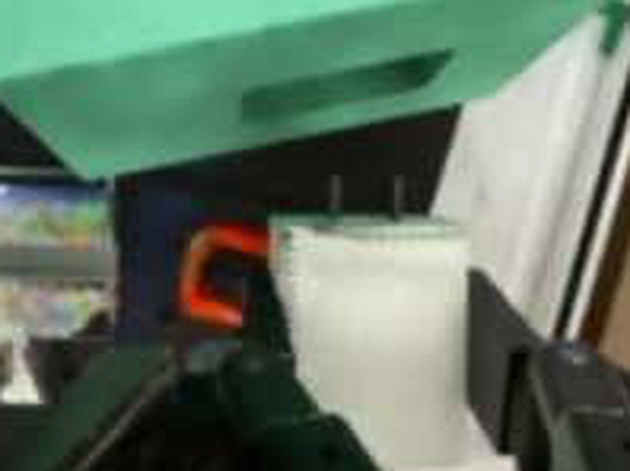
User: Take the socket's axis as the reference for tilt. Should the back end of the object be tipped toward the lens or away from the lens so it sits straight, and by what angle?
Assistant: Toward the lens, 10°
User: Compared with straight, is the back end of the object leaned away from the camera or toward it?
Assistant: Away from the camera
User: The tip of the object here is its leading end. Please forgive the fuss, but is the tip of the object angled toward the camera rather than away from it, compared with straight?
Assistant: Yes
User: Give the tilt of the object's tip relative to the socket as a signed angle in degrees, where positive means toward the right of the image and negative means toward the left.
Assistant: +14°
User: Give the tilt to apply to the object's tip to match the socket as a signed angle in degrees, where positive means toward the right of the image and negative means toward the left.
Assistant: -14°
